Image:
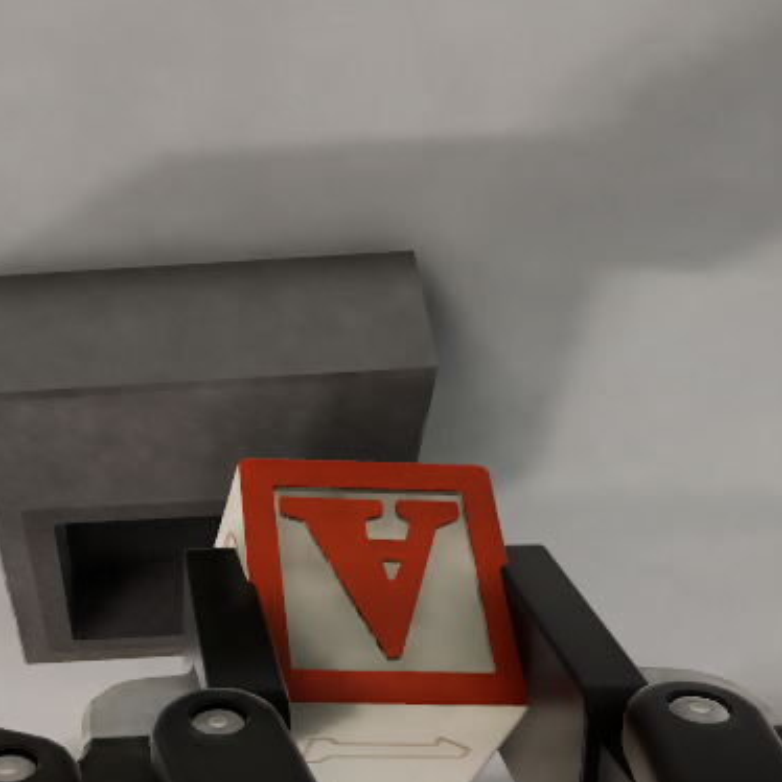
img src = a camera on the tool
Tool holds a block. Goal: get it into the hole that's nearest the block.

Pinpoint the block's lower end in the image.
x=337, y=523
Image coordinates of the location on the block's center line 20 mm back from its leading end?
x=357, y=673
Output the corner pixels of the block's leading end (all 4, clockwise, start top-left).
x=237, y=455, x=490, y=461, x=423, y=582, x=202, y=578
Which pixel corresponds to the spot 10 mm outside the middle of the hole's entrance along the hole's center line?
x=191, y=644
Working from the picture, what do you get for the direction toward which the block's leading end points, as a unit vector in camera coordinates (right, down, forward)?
[-0.03, -0.81, 0.59]
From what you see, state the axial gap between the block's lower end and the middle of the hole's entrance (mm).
7.9
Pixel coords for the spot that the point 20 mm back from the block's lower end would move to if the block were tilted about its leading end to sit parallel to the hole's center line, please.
x=359, y=673
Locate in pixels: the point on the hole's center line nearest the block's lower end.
x=190, y=630
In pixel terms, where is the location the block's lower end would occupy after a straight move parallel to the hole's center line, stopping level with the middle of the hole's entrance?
x=329, y=469
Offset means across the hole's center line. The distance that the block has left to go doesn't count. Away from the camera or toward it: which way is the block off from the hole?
toward
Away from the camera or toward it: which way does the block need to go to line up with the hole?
away
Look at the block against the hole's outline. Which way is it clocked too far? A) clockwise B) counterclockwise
A
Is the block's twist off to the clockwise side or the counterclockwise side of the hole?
clockwise
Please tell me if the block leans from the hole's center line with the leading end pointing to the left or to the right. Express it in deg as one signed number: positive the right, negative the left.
1
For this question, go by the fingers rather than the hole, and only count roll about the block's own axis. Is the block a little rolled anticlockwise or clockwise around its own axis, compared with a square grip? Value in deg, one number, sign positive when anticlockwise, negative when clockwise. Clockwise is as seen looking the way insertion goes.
-5
